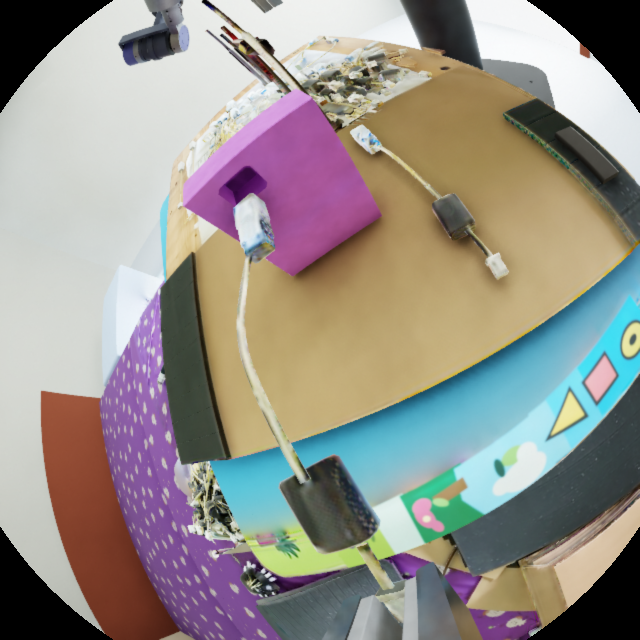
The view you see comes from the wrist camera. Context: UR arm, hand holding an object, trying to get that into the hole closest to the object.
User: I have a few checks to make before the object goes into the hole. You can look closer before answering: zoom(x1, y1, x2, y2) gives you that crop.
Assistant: zoom(180, 130, 330, 280)
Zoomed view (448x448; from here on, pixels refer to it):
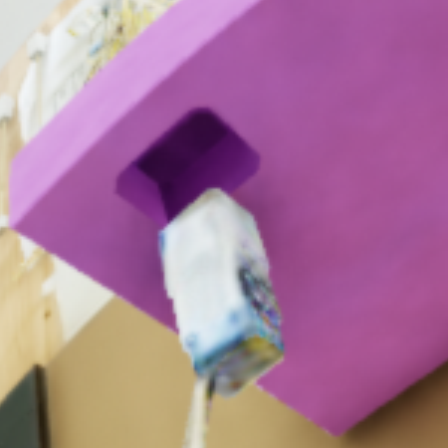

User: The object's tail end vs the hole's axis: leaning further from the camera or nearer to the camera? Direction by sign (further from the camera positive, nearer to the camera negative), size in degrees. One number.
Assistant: -1

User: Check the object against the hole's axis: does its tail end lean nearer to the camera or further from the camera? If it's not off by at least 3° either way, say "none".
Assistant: none

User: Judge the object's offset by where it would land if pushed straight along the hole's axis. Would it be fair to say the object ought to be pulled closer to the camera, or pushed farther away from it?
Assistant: pulled

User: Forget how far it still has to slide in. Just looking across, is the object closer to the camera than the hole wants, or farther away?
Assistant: farther away

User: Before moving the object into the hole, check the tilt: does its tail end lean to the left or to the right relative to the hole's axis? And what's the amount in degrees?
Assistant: left, 1°

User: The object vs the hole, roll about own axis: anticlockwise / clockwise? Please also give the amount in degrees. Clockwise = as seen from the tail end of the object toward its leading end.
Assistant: anticlockwise, 1°
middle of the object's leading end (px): [204, 225]
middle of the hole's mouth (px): [188, 173]
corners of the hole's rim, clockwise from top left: [106, 186], [201, 100], [268, 163], [177, 239]
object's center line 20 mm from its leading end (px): [230, 312]
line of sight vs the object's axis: 34°
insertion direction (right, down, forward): [-0.36, -0.83, 0.43]
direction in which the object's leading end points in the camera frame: [-0.34, -0.82, 0.45]
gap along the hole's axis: 5.8 mm
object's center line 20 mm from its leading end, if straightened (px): [233, 314]
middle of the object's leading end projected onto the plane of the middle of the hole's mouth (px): [197, 204]
